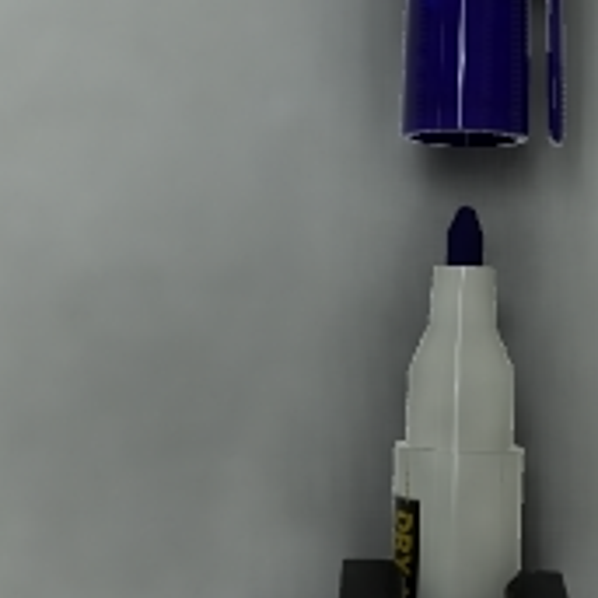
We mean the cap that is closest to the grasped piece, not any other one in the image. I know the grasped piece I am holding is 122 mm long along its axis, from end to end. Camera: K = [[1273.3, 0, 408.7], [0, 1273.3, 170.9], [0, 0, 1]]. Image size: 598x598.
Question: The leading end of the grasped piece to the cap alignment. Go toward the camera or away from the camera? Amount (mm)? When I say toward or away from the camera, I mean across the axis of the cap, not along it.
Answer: Hard to tell from this view: somewhere between 5.0 mm toward and 9.0 mm away. I'd look again from closer, or from another side.

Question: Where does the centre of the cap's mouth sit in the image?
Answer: [464, 139]

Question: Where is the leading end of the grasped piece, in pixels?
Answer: [466, 204]

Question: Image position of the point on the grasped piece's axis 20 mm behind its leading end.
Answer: [461, 372]

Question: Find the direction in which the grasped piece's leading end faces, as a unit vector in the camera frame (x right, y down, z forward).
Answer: [0.04, -0.99, 0.12]

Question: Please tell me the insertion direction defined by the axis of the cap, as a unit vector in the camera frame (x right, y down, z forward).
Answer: [0.03, -0.99, 0.11]

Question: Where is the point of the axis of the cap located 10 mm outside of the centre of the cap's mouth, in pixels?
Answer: [461, 220]

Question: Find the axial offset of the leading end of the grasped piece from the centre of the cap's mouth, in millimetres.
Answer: 8.3

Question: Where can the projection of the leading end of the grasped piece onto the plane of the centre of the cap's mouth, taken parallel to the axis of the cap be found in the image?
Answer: [467, 136]

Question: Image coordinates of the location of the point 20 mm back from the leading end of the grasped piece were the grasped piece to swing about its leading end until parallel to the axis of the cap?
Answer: [461, 372]

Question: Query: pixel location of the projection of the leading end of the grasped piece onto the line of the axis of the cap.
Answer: [462, 206]
